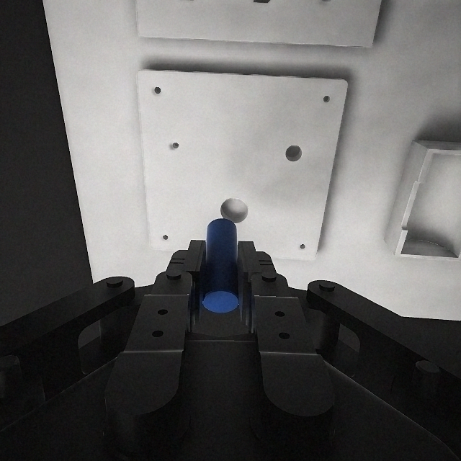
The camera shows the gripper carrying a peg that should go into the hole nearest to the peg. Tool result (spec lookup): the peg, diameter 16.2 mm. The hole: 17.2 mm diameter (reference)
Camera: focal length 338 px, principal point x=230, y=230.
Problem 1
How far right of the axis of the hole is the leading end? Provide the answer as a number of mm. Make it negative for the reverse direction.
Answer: -5.5

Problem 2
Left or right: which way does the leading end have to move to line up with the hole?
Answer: Right

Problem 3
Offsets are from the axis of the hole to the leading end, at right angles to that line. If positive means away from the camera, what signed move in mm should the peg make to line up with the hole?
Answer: +1.1 mm

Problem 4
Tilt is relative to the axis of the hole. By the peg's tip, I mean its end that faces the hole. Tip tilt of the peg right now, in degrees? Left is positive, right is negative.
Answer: +6°

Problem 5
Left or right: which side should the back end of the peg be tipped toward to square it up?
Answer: Left

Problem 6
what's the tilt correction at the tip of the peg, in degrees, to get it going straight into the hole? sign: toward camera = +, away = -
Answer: -12°

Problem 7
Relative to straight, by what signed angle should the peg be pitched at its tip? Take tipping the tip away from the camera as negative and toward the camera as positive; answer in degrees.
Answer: -12°

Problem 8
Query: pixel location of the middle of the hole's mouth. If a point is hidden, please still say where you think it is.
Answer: x=234, y=210

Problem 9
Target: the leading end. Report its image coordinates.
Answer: x=221, y=229

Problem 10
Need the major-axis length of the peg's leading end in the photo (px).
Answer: 30 px

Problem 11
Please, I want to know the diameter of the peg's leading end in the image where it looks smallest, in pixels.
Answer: 23 px

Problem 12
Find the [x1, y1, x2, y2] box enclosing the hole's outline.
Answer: [220, 197, 248, 223]

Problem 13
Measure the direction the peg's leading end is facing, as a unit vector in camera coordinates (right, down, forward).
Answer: [-0.01, -0.65, 0.76]

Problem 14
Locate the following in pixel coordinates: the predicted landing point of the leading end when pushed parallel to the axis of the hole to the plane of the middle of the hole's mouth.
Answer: x=225, y=207

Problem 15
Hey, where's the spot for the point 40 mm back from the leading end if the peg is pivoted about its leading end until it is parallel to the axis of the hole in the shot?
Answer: x=214, y=270
